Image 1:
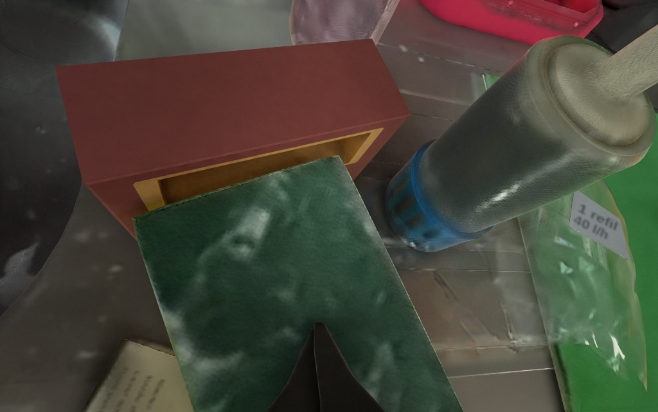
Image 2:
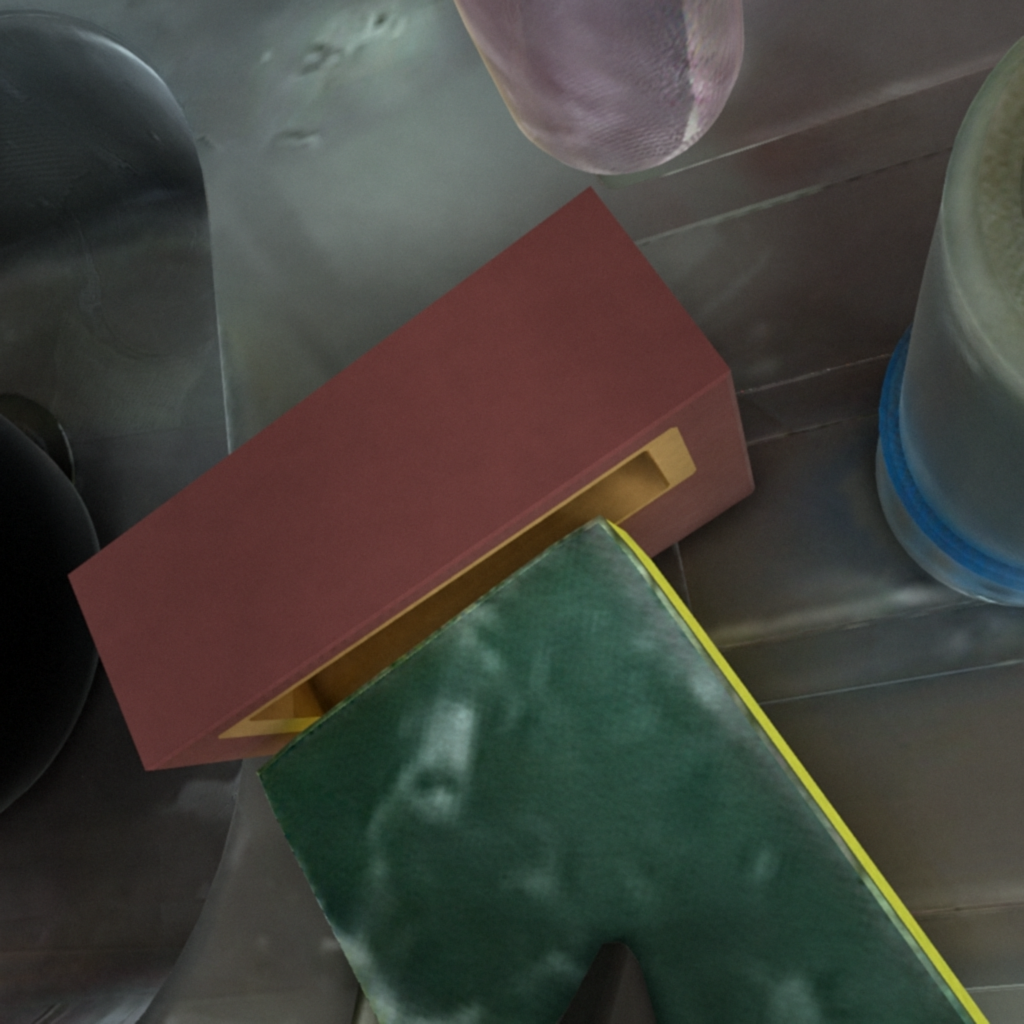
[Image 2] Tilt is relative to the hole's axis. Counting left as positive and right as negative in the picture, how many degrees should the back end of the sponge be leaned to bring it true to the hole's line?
3°
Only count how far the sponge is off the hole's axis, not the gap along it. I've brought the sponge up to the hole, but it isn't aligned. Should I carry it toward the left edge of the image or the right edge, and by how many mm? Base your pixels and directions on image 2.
The right edge, 7 mm
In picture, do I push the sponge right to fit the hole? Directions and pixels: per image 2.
Yes
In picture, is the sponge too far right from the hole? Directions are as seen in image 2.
No
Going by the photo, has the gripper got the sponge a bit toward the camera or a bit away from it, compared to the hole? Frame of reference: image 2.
A bit away from the camera, 12 mm.
